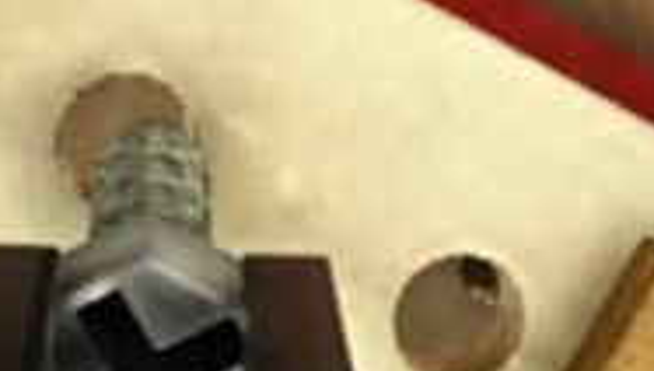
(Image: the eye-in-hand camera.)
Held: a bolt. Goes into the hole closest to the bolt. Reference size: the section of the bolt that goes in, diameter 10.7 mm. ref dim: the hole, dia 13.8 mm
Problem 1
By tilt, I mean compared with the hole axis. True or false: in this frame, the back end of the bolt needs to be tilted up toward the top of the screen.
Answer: True

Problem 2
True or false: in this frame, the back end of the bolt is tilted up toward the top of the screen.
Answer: False

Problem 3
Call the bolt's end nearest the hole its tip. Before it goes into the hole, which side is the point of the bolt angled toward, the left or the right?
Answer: It's angled toward the right.

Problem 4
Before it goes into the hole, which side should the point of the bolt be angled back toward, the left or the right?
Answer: It should be angled back toward the left.

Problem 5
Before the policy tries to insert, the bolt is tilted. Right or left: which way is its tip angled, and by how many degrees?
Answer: Right, 4 degrees

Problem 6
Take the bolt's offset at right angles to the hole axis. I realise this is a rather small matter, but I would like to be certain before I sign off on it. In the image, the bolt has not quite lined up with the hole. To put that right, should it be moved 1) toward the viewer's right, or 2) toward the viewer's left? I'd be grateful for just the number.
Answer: 2
